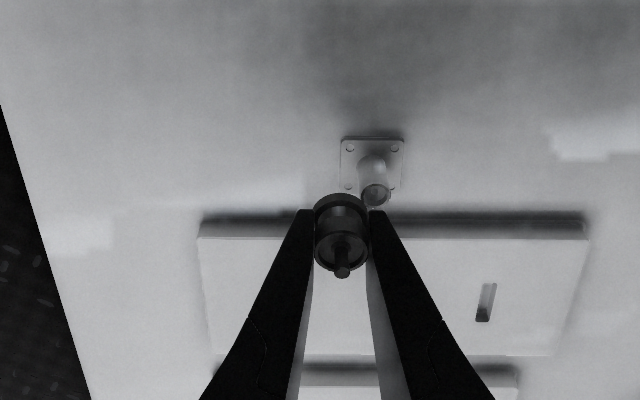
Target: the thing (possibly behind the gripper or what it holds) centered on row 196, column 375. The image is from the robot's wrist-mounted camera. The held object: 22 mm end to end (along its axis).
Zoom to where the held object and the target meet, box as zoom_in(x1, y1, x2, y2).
zoom_in(230, 150, 390, 310)
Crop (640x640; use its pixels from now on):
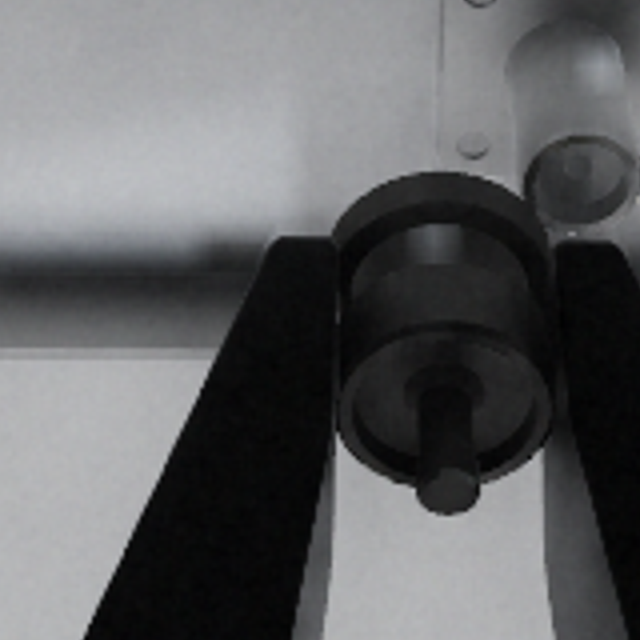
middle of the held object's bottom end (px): x=438, y=258
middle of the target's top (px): x=582, y=185
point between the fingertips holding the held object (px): x=422, y=283
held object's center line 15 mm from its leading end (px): x=444, y=411
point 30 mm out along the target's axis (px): x=627, y=478
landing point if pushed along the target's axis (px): x=436, y=236
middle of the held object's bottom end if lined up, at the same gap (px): x=585, y=206
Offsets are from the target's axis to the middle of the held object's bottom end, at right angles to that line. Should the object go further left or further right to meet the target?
right
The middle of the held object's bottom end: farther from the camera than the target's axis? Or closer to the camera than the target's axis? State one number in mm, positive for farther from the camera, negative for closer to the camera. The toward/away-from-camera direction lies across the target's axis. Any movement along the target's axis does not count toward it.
2.9
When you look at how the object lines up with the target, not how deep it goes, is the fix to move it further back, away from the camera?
No
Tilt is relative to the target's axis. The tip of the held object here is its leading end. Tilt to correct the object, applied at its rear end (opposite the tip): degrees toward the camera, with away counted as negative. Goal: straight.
4°
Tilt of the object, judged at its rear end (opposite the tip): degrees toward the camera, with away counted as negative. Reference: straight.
-4°
